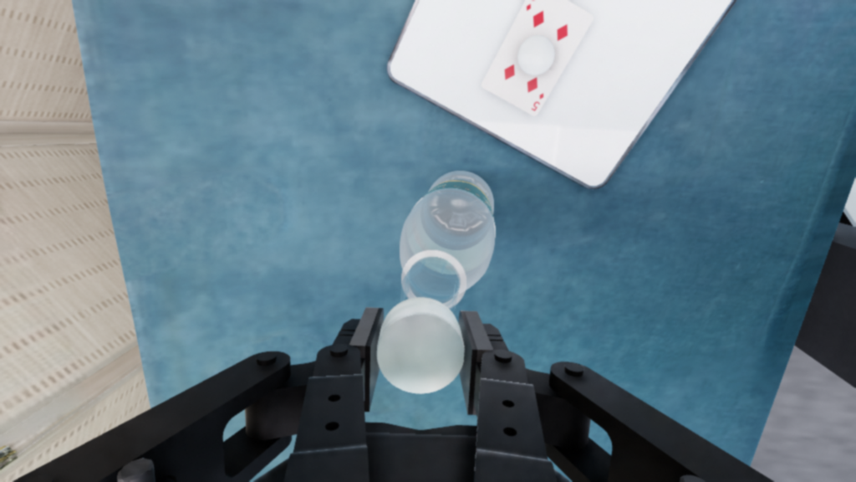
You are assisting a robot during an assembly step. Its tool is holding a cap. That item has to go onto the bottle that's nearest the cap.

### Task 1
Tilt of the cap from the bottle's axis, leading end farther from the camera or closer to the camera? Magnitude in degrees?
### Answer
farther, 6.4°
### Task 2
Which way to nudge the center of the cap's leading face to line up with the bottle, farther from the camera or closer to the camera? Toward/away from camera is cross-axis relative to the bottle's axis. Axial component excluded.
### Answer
closer
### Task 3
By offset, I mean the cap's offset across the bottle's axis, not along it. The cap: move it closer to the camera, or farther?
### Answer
Closer
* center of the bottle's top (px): (428, 296)
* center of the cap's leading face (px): (420, 333)
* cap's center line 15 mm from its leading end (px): (420, 353)
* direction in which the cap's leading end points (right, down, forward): [-0.02, -0.22, 0.98]
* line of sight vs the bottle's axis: 25.7°
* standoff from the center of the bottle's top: 18 mm
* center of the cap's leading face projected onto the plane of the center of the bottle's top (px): (427, 313)
